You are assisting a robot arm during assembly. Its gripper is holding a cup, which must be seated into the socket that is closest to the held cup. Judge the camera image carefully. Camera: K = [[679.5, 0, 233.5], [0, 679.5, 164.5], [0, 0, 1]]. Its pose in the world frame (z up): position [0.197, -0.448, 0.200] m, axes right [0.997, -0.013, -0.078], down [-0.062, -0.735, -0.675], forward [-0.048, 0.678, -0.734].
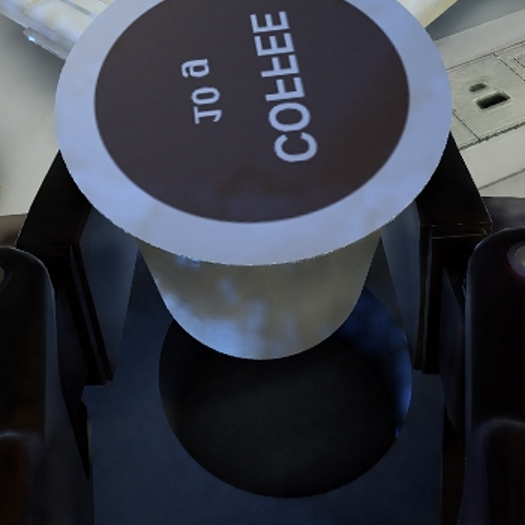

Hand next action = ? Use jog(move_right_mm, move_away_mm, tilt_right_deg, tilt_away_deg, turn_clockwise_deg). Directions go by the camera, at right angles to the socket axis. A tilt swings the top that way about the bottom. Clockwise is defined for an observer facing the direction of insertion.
jog(2.7, -14.1, -1, 8, 0)
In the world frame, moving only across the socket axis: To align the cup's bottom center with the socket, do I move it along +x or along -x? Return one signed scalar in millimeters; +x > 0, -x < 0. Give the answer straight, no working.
+3
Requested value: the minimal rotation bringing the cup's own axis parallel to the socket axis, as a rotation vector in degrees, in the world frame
[-8, -1, 0]
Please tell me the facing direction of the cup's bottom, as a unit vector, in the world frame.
[-0.02, 0.15, -0.99]
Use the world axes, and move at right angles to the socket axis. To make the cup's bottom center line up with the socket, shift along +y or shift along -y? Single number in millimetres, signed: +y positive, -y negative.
-14
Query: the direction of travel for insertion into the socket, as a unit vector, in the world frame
[0.00, 0.00, -1.00]
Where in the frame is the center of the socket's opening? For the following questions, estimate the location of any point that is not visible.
(282, 363)
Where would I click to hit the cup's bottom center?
(260, 257)
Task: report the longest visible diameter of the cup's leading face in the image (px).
209 px
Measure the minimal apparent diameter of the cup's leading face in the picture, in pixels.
190 px
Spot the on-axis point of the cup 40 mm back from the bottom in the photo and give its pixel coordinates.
(251, 119)
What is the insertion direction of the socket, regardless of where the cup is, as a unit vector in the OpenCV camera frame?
[0.08, 0.67, 0.73]
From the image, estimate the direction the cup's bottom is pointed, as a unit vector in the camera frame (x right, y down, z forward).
[0.06, 0.56, 0.83]
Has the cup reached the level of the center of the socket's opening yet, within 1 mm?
no
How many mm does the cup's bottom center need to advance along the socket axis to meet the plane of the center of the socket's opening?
13 mm
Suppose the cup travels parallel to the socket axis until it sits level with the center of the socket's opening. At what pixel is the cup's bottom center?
(263, 295)
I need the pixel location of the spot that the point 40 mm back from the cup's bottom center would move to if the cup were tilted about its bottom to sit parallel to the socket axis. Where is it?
(245, 87)
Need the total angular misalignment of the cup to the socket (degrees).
8 degrees
